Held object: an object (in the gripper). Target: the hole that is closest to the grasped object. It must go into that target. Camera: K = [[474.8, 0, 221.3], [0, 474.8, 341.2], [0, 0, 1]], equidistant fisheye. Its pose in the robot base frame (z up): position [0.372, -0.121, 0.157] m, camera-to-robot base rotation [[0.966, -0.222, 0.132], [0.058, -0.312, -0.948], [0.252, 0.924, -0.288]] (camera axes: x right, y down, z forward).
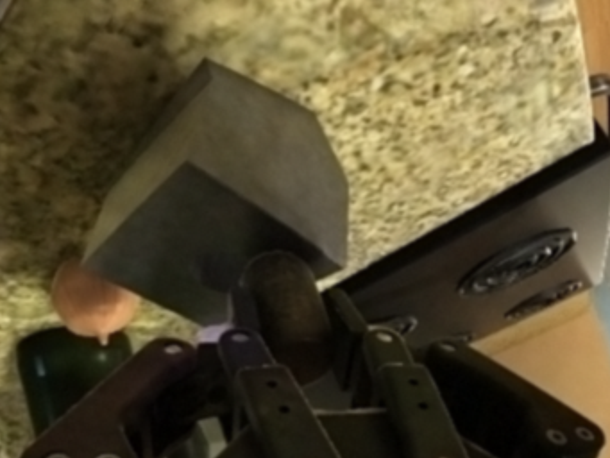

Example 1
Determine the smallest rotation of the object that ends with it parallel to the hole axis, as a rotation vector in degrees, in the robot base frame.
[18, -11, 9]
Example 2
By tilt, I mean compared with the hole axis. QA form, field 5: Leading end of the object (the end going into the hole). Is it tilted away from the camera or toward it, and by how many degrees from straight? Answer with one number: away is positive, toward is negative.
20°
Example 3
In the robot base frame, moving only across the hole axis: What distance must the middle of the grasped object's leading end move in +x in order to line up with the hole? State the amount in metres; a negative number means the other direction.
-0.0183
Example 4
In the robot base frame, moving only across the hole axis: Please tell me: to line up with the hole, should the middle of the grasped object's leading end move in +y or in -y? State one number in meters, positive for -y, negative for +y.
+0.0109
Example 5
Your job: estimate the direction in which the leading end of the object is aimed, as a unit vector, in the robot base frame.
[0.19, -0.44, -0.88]
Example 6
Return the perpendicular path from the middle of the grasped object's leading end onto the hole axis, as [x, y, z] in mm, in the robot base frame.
[-18.3, -10.9, -7.1]
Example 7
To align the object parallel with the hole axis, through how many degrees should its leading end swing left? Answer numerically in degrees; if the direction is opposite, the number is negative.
-12
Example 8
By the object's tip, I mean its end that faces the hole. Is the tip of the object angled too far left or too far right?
Too far left
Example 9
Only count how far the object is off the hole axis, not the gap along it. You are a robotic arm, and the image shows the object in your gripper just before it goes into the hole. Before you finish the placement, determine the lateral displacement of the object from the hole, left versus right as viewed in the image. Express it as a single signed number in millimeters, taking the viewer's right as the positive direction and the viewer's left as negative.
+20.0 mm
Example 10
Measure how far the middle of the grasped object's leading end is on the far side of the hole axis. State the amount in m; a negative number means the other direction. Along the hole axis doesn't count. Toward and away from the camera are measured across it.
-0.0101
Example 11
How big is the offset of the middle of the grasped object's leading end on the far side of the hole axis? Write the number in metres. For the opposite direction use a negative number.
-0.0101
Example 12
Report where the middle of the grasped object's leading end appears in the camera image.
x=274, y=276
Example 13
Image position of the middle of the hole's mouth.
x=226, y=273
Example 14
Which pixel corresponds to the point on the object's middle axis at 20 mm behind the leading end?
x=282, y=310
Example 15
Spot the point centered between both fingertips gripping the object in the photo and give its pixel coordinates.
x=284, y=311
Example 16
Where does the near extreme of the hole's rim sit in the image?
x=228, y=251
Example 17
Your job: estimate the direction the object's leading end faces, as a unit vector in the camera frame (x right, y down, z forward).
[-0.06, -0.72, 0.69]
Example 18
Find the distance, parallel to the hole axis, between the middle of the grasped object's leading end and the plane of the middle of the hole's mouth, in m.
0.0042 m
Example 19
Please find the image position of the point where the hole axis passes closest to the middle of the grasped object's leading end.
x=224, y=281
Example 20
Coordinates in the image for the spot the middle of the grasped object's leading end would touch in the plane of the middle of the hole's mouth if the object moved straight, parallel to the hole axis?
x=275, y=268
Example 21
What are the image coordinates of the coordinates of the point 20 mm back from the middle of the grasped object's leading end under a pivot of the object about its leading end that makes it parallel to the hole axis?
x=269, y=320
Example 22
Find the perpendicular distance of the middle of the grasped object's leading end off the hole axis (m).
0.0224
